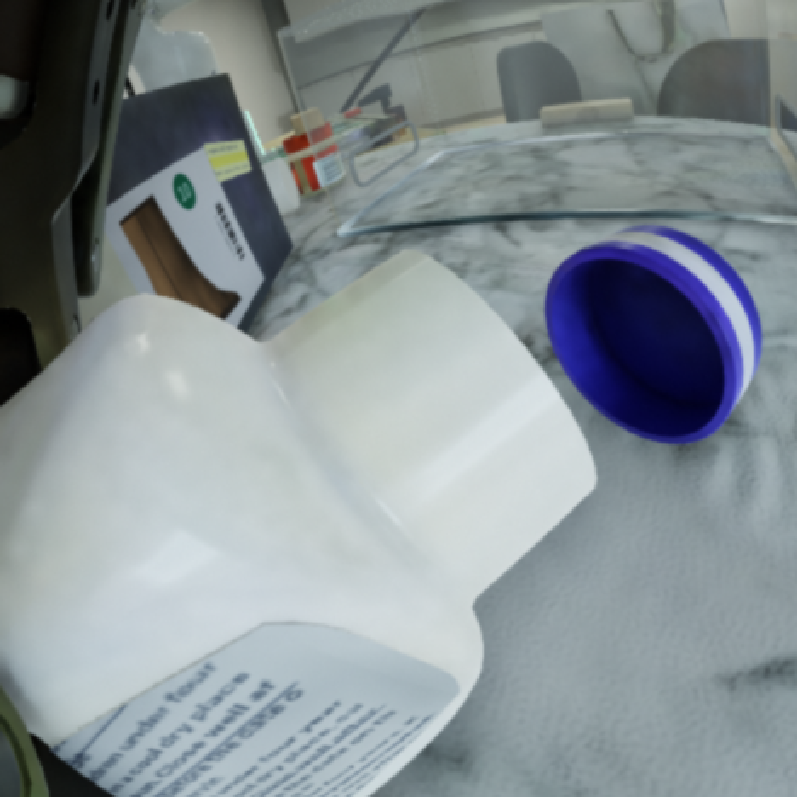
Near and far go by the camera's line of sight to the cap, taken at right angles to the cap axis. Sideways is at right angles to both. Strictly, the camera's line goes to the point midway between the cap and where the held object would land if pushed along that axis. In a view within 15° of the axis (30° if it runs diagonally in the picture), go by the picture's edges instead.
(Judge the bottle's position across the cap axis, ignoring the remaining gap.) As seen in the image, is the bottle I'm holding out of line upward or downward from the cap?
upward
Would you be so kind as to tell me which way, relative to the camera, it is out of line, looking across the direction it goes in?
Toward the camera
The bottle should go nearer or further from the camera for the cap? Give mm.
Further, 12 mm.
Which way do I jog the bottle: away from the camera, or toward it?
away
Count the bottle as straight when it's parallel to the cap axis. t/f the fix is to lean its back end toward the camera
true
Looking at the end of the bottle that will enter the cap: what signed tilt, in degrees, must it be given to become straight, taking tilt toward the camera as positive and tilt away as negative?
-15°
